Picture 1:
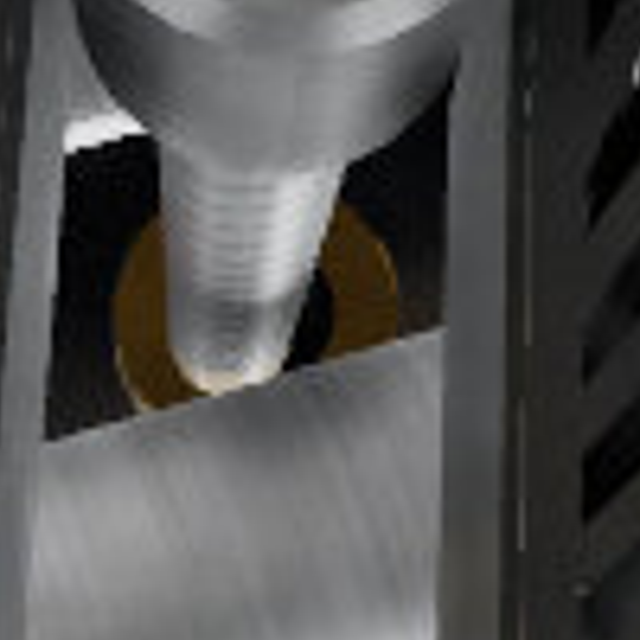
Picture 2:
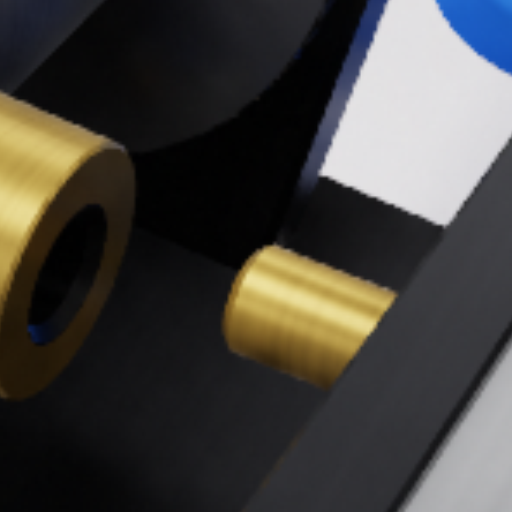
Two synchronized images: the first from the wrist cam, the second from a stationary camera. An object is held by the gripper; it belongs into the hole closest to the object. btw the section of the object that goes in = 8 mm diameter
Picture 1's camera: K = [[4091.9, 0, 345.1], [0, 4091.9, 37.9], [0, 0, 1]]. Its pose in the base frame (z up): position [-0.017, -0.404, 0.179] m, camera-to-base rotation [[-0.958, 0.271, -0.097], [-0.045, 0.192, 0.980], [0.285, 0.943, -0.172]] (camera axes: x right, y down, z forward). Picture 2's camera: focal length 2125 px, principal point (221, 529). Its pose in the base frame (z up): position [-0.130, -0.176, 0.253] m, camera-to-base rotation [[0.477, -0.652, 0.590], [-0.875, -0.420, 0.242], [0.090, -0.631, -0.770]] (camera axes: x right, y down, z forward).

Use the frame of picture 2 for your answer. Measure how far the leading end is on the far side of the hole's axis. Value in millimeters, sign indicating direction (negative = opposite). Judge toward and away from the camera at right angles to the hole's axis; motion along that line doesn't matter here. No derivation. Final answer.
0
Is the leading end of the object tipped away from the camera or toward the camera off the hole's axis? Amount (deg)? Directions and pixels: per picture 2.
Away, 1 deg
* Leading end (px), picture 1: (229, 336)
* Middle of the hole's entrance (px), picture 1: (256, 312)
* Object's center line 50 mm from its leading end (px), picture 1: (238, 260)
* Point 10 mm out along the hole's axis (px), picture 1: (259, 292)
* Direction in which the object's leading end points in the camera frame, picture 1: [-0.04, 0.15, 0.99]
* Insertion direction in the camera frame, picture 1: [-0.04, 0.20, 0.98]
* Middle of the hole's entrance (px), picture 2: (67, 274)
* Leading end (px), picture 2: (243, 294)
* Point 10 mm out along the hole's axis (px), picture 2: (189, 330)
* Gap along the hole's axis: 13 mm
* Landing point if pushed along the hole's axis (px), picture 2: (90, 224)
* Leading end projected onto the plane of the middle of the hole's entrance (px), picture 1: (226, 360)
